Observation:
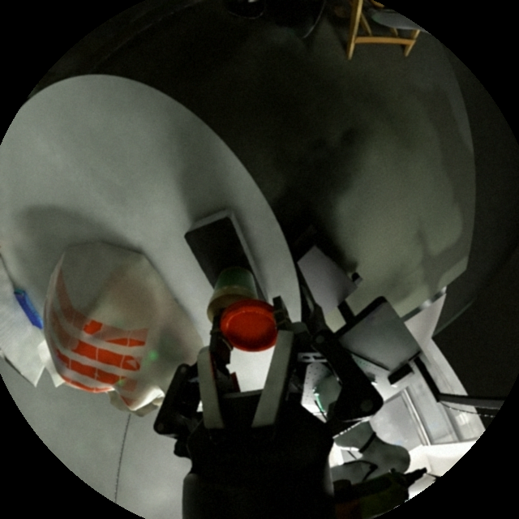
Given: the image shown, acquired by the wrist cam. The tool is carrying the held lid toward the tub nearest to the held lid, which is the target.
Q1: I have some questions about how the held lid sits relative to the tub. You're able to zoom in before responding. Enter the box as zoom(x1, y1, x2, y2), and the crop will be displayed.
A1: zoom(170, 220, 340, 390)
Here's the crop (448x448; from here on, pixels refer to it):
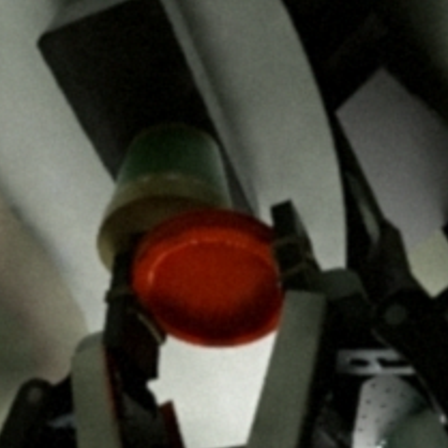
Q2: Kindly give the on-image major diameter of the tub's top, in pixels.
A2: 145
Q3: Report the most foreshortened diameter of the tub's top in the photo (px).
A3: 101
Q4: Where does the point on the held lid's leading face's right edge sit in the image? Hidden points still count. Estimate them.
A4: (300, 281)
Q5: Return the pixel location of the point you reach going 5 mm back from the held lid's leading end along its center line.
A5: (214, 289)
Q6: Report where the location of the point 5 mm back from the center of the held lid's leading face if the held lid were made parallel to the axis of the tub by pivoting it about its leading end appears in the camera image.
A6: (216, 290)
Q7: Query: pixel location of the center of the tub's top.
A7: (169, 251)
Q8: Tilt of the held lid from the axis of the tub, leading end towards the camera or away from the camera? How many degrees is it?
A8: 9° away
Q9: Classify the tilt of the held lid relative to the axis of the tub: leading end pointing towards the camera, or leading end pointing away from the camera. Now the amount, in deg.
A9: 9° away
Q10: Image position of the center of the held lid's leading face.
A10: (215, 278)
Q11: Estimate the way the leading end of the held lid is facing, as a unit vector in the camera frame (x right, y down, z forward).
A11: [0.03, -0.34, 0.94]
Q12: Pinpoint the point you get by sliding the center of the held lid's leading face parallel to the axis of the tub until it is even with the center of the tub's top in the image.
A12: (214, 256)
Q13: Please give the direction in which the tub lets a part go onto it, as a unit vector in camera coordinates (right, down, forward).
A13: [-0.08, -0.48, 0.87]
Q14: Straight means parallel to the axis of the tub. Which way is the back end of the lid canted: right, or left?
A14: It's canted left.
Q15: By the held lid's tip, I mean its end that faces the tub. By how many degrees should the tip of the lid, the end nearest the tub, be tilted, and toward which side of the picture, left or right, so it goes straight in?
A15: 6° to the left
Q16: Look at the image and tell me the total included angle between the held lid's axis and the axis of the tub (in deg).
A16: 11
